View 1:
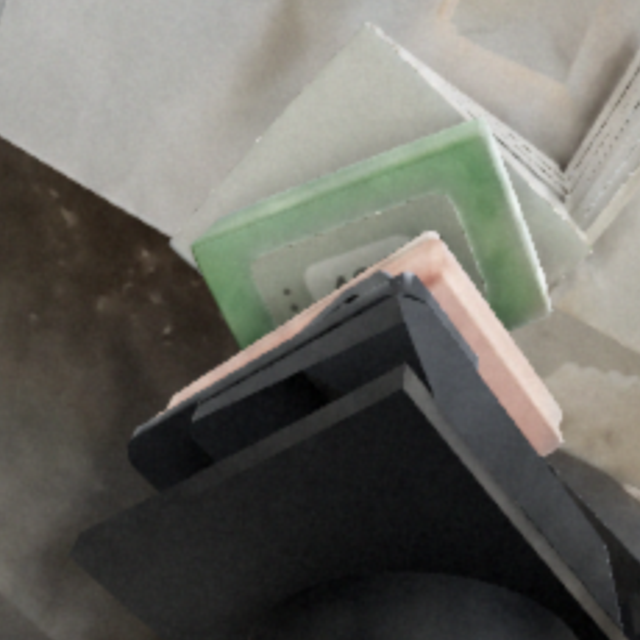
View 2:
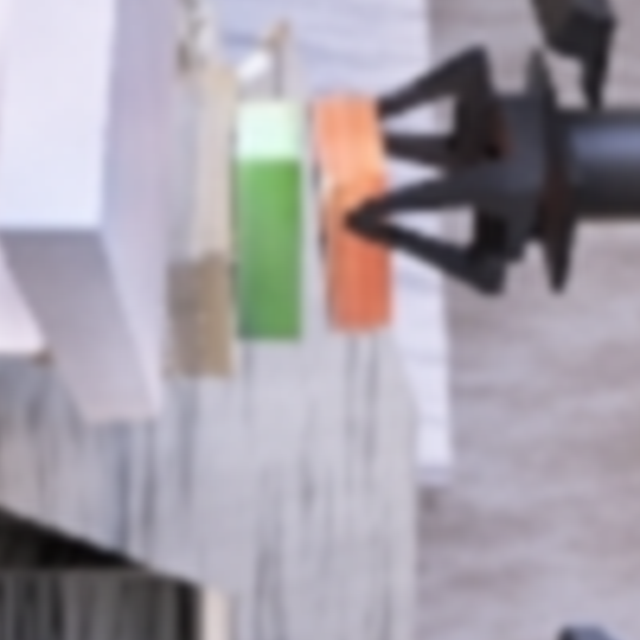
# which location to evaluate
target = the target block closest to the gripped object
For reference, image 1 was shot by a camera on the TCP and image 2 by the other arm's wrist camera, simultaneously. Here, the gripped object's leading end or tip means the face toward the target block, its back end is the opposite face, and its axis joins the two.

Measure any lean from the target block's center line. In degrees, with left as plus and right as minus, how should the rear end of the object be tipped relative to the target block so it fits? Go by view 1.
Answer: +6°
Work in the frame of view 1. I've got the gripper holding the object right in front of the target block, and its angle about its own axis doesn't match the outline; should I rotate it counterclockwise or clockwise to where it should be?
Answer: Rotate it 13° clockwise.
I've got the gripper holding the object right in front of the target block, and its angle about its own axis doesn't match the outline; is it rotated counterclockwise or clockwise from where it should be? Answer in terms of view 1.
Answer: It's rotated 13° counterclockwise from where it should be.
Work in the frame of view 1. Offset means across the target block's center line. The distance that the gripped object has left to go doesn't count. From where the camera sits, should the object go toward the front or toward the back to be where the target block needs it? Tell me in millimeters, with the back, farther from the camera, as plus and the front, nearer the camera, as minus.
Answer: -32.0 mm
